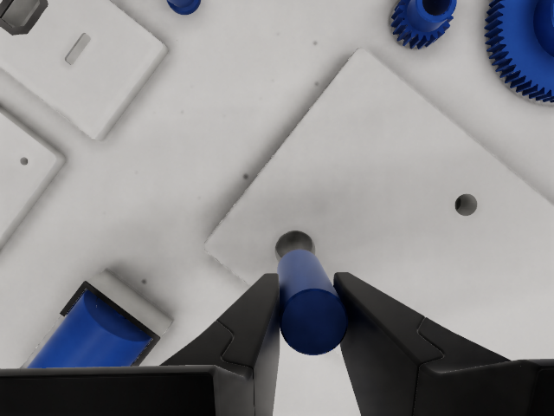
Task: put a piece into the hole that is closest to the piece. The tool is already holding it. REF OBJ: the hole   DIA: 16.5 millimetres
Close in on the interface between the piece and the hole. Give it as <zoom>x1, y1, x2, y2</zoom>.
<zoom>220, 190, 370, 340</zoom>
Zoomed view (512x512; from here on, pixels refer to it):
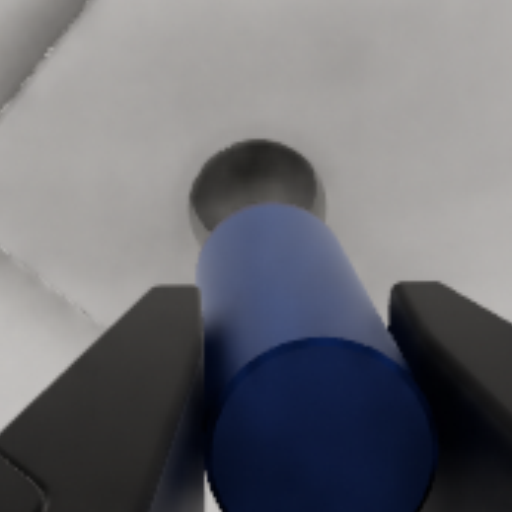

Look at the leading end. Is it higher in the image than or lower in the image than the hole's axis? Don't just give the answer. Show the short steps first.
Leading end at [271, 276], hole at [257, 207]
Gap along the axis ≈ 21.8 mm
Pushed straight in, it lands at [262, 232]
Its miss has a component of 24.2 px down in the image
Scale that way ≈ 8.03 px/mm
Offset = 24.2 / 8.03 = 3.0 mm
So: Lower

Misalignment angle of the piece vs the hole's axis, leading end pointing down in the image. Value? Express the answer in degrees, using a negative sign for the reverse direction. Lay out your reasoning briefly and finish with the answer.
Leading end at [271, 276]
30 mm back along its center line: [296, 362]
If it were straight, that would be at [289, 365]
The difference has a component of 3.5 px up in the image
At about 11.7 px/mm, that's 3.5 / 11.7 = 0.3 mm
Its tail end leans asin(0.3 / 30) = 1° that way, so its leading end points down in the image
So: 1

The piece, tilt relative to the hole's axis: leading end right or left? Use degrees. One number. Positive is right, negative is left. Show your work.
Leading end at [271, 276]
30 mm back along its center line: [296, 362]
If it were straight, that would be at [289, 365]
The difference has a component of 6.7 px right
At about 11.99 px/mm, that's 6.7 / 11.99 = 0.6 mm
Its tail end leans asin(0.6 / 30) = 1° that way, so its leading end points left
So: -1
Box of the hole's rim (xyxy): [189, 139, 325, 275]
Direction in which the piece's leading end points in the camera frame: [-0.01, -0.08, 1.00]
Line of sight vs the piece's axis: 14°
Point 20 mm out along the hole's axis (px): [264, 244]
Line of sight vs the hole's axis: 11°
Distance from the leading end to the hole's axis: 3.1 mm
